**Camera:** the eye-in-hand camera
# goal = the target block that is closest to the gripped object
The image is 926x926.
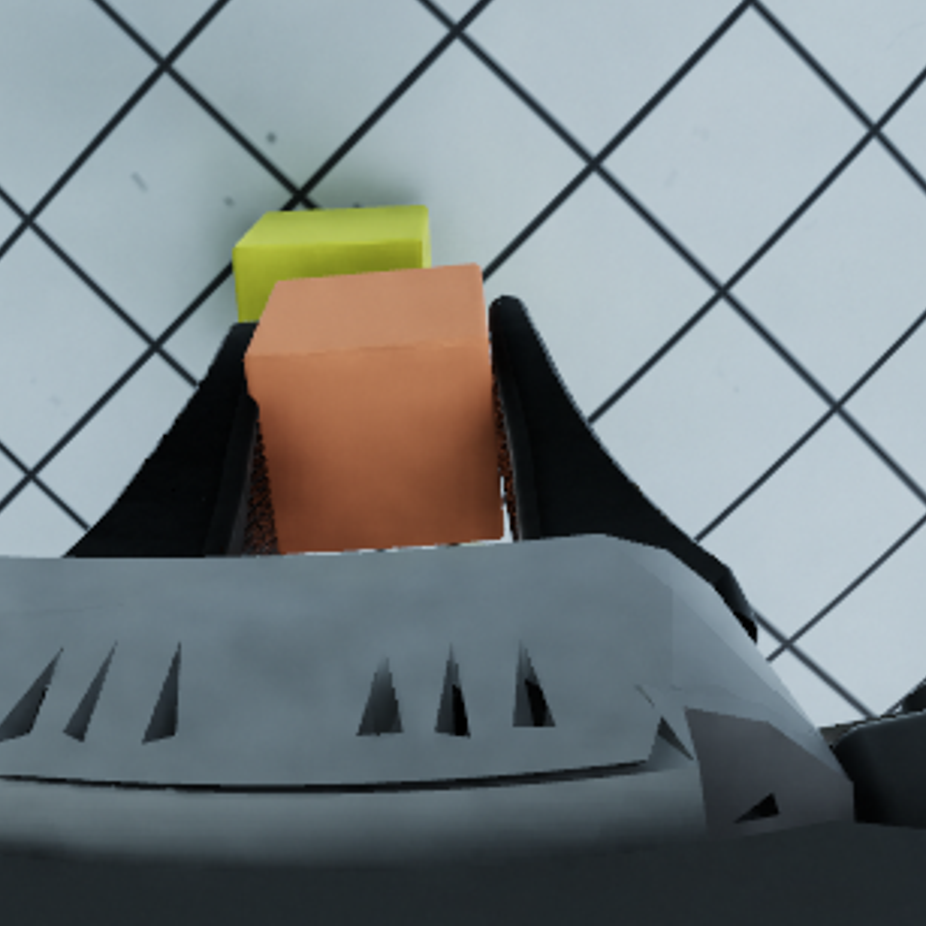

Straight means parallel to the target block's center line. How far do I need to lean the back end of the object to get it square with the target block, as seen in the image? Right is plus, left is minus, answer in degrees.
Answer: -3°

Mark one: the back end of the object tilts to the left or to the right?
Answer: right

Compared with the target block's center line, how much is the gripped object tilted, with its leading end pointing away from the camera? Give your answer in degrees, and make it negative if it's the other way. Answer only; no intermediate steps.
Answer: -4

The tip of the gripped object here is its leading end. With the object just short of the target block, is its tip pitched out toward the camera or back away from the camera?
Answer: Out toward the camera

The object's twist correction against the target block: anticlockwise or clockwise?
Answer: The twist correction is clockwise.

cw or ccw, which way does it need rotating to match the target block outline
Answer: cw

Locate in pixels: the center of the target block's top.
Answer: (331, 337)

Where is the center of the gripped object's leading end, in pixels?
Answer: (387, 362)

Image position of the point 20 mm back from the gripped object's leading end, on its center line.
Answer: (381, 414)

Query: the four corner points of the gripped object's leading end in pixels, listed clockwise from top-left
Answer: (274, 279), (480, 260), (496, 440), (300, 455)

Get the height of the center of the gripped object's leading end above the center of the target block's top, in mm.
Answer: 8.7

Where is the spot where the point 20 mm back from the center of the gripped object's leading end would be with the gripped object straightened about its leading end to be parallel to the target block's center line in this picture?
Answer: (378, 403)

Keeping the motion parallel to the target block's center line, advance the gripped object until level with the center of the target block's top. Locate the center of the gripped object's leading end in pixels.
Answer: (390, 347)
